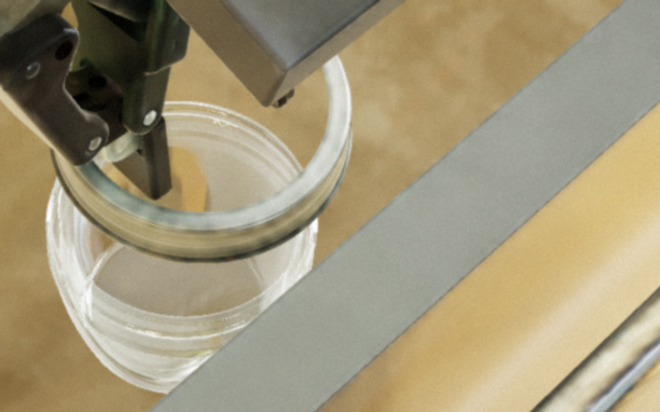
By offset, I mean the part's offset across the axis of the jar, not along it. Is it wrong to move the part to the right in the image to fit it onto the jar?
Yes
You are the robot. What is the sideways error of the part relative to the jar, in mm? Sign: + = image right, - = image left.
+3.8 mm
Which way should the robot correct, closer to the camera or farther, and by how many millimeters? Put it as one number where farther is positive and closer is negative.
+8.5 mm
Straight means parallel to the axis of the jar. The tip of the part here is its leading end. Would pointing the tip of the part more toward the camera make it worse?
No
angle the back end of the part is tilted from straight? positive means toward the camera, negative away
+3°
